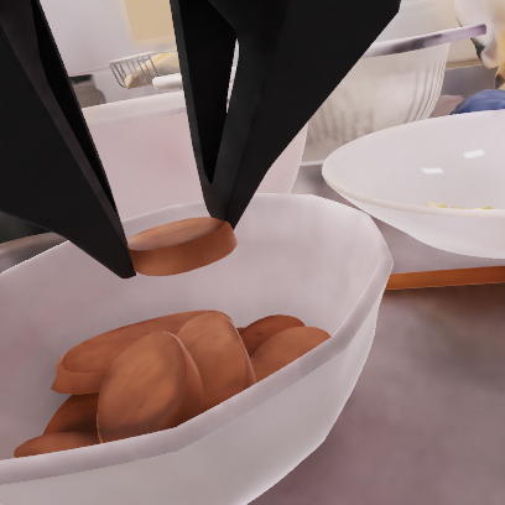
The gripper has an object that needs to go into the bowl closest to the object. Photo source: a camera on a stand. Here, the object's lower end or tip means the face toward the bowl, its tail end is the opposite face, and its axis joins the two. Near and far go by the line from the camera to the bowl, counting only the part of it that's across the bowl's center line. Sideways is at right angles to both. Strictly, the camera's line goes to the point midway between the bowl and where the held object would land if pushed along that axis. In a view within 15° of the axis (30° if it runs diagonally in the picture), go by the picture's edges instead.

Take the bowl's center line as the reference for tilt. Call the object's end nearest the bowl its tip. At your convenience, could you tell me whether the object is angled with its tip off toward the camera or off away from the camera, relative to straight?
Toward

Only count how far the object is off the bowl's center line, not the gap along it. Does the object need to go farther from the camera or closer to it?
Farther from the camera, by 6.1 mm.

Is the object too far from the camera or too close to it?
Too close to the camera, by 6.1 mm.

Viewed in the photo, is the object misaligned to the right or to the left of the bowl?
Right

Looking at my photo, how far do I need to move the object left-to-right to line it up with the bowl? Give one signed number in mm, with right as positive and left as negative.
-3.2 mm

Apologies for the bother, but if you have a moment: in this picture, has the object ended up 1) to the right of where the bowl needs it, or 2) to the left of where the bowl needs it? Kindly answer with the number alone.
1
